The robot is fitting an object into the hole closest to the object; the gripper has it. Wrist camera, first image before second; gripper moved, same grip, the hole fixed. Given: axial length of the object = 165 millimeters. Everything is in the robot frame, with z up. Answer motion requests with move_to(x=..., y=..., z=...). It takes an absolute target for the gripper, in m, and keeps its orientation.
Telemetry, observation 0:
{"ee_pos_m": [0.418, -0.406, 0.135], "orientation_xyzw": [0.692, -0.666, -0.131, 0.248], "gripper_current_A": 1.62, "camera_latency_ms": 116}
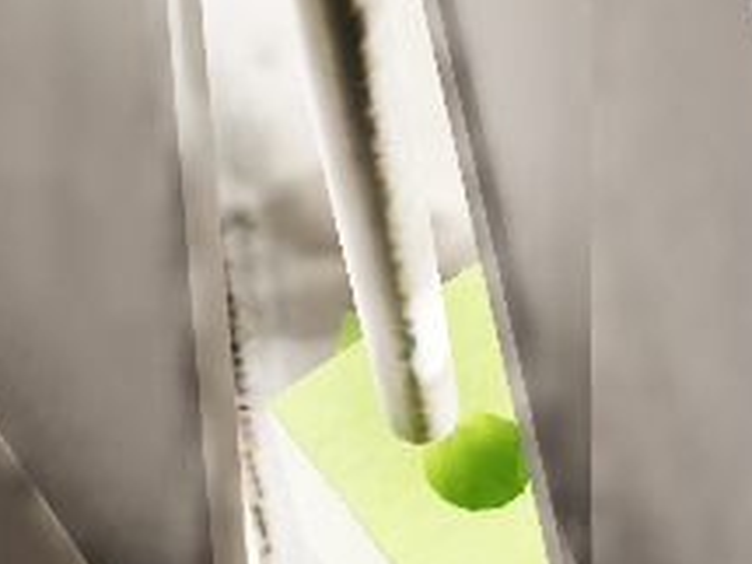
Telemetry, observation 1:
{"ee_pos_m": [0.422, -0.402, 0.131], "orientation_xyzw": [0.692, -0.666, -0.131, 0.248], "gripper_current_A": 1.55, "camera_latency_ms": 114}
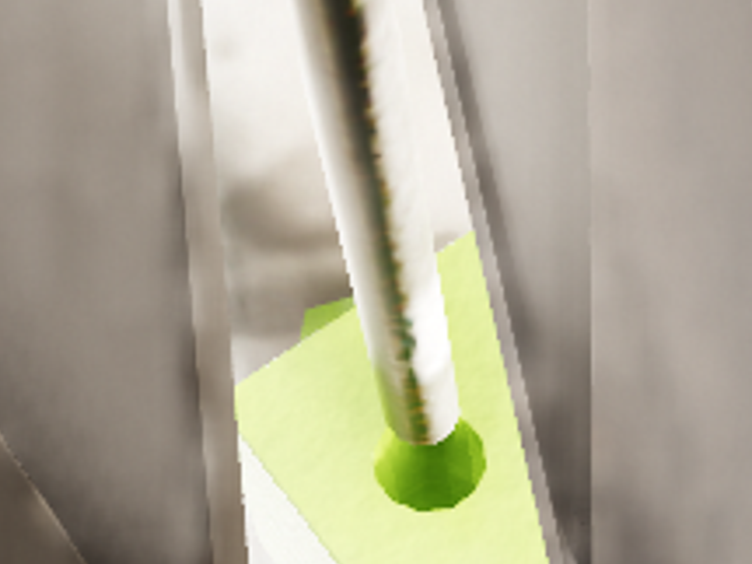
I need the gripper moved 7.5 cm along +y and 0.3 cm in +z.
move_to(x=0.422, y=-0.327, z=0.134)
